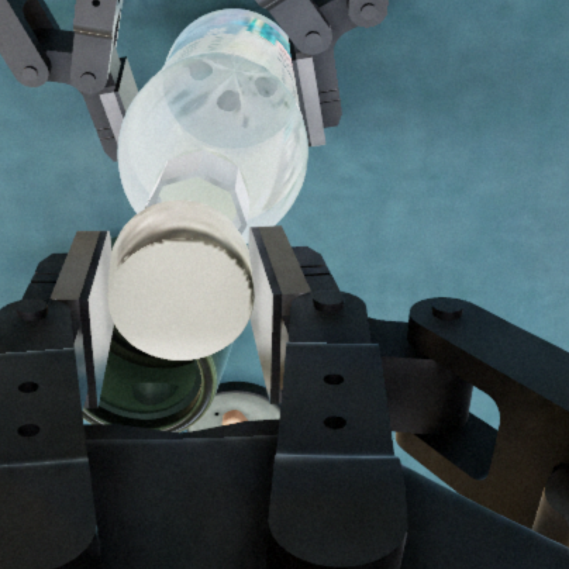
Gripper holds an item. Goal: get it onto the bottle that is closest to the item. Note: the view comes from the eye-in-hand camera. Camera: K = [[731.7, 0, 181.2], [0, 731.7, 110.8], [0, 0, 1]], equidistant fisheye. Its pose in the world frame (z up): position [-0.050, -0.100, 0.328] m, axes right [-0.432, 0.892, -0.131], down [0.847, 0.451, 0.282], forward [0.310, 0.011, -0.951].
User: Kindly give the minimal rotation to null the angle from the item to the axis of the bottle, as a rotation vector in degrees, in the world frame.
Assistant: [7, 4, 0]
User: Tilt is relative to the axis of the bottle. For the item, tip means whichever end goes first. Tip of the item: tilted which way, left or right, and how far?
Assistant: 8° to the left
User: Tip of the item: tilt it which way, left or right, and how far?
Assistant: 8° to the right
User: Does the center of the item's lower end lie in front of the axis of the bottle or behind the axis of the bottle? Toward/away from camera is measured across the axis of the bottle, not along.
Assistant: behind
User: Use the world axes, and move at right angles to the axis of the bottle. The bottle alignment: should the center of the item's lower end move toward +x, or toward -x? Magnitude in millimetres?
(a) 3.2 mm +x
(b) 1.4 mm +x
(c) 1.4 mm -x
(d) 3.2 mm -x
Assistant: d
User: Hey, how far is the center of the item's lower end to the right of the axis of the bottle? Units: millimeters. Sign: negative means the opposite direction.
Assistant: -0.8
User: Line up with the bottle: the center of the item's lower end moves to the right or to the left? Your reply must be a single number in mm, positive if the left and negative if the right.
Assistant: -0.8
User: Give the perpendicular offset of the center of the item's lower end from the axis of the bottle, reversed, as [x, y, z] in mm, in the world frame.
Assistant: [-3.2, 0.1, 0.0]
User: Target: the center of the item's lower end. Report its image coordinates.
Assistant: [179, 260]
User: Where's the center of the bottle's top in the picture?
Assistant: [194, 220]
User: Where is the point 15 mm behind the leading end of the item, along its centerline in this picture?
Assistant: [180, 293]
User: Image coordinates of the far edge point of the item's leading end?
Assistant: [164, 315]
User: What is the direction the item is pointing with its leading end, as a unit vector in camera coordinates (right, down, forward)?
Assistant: [-0.02, -0.27, 0.96]
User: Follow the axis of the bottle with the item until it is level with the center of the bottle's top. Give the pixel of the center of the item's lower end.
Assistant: [188, 230]
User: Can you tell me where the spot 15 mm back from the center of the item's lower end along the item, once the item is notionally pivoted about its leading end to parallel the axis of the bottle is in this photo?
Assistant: [170, 293]
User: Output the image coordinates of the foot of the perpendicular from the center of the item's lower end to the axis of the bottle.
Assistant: [186, 249]
